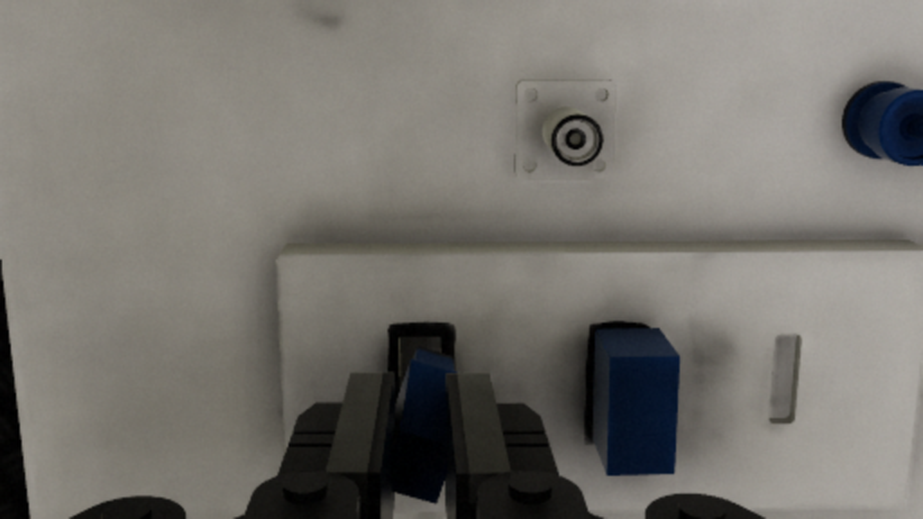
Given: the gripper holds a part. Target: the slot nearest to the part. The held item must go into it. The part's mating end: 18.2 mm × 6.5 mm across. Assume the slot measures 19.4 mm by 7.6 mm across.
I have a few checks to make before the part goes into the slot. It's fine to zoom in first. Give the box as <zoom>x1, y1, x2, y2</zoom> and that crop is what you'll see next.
<zoom>320, 280, 540, 500</zoom>
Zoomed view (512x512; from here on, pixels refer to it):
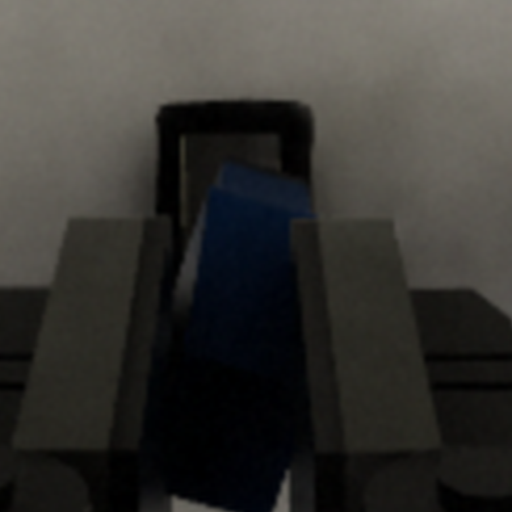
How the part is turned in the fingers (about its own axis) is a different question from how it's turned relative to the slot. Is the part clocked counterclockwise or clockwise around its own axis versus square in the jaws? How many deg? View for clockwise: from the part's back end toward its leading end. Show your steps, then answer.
Across its leading end, its midline runs from (186, 264) to (269, 288)
Square in the fingers, that would run from (184, 277) to (272, 276)
So it's rolled about 18° clockwise
So: 18° clockwise
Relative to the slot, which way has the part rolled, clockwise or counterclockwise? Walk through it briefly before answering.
Across its leading end, its midline runs from (186, 264) to (269, 288)
Matched to the slot, that would run from (184, 277) to (272, 276)
So it's rolled about 18° clockwise
So: clockwise
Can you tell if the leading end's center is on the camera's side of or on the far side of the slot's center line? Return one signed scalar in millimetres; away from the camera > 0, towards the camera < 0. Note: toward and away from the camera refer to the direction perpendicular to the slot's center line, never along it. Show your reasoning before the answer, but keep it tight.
Leading end at (228, 276), slot at (231, 252)
Gap along the axis ≈ 6.2 mm
Pushed straight in, it lands at (229, 246)
Its miss has a component of 6.1 px towards the camera
Scale that way ≈ 12.24 px/mm
Offset = 6.1 / 12.24 = 0.5 mm
So: -0.5
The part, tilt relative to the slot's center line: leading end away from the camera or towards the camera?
towards
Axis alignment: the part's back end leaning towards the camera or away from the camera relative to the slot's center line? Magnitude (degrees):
2° away
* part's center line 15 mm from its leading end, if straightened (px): (225, 359)
